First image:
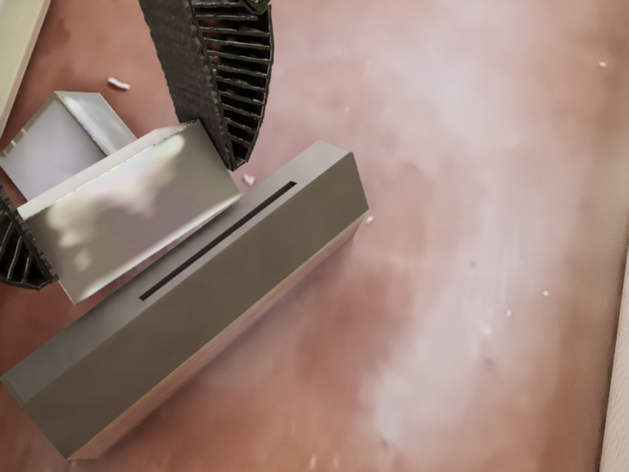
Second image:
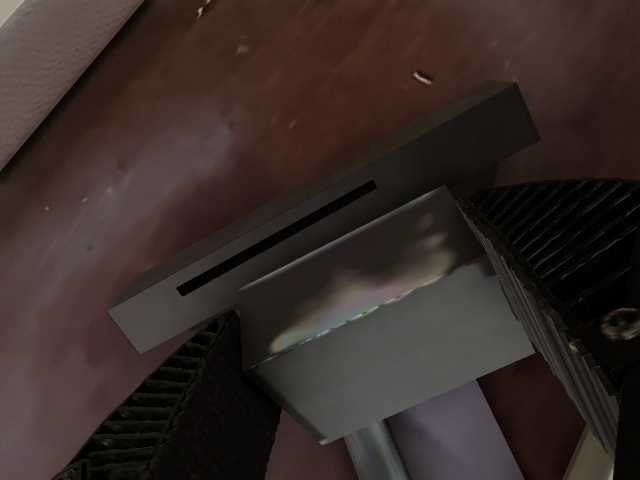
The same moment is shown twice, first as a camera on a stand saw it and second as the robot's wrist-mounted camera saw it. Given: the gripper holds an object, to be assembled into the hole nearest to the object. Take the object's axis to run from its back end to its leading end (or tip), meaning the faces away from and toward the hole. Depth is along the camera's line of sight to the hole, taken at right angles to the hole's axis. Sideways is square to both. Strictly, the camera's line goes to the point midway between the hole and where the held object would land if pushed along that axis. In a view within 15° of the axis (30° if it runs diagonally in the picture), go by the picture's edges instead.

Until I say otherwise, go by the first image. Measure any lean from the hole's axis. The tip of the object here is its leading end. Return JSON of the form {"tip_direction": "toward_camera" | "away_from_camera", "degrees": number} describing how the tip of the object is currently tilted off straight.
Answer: {"tip_direction": "toward_camera", "degrees": 21}

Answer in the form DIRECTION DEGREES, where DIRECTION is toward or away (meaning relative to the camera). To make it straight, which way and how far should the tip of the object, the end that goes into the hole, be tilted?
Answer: away 21

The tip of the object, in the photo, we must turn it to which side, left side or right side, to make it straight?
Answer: left

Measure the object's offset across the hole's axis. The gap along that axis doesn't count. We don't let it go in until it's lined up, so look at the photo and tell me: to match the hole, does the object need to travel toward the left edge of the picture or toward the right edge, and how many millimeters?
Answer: Toward the right edge, 16.0 mm
